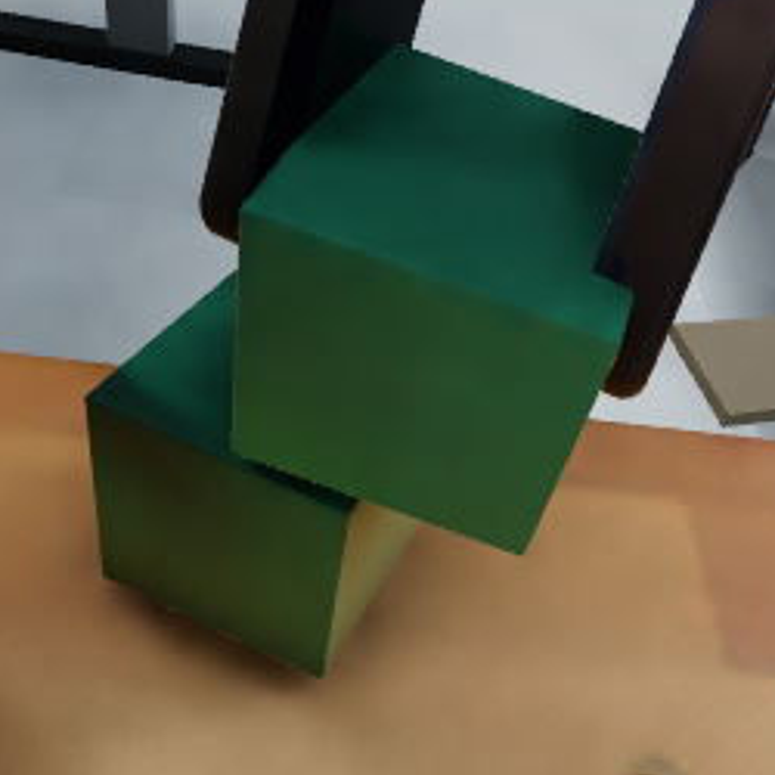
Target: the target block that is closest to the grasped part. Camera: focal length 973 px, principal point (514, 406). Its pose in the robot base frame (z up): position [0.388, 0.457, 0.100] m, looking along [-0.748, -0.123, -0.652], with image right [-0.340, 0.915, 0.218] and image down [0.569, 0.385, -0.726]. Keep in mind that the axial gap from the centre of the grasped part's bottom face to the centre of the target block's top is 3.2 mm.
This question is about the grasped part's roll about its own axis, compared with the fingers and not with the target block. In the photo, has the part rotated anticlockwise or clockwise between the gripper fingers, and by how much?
It has rotated 6° anticlockwise between the fingers.
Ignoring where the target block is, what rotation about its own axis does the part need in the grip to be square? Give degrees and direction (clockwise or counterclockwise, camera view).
6° clockwise
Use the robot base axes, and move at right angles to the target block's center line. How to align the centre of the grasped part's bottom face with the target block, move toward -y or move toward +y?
-y
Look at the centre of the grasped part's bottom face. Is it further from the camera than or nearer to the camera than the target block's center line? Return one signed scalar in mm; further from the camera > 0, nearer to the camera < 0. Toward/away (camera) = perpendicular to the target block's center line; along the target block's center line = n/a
-5
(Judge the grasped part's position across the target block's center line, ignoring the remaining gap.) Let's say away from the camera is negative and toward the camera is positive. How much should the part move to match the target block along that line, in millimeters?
-5 mm
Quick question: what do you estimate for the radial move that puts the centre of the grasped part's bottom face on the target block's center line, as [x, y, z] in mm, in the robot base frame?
[0.7, -15.1, 0.0]
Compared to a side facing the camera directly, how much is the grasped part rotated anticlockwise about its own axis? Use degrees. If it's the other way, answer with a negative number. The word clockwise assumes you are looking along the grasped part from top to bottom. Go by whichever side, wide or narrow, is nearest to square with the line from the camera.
-8
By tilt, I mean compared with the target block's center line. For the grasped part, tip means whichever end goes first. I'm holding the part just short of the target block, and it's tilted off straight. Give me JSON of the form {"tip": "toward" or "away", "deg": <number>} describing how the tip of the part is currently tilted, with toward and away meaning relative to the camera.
{"tip": "away", "deg": 7}
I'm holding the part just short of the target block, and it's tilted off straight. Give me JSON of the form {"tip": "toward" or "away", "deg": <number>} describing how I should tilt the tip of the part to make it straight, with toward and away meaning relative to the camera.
{"tip": "toward", "deg": 7}
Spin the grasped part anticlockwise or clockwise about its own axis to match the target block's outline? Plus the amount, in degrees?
Clockwise, 7°
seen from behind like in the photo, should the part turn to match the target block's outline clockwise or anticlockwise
clockwise
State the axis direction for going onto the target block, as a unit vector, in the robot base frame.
[0.00, 0.00, -1.00]
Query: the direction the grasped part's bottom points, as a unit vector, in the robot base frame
[-0.11, -0.06, -0.99]
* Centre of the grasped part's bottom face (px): (424, 400)
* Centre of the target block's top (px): (290, 370)
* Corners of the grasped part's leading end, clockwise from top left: (344, 268), (586, 356), (522, 560), (228, 453)
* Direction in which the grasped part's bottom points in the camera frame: [-0.23, 0.64, 0.73]
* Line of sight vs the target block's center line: 49°
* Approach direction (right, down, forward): [-0.22, 0.73, 0.65]
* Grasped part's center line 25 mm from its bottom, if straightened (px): (470, 190)
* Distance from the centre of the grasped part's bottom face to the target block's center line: 15 mm
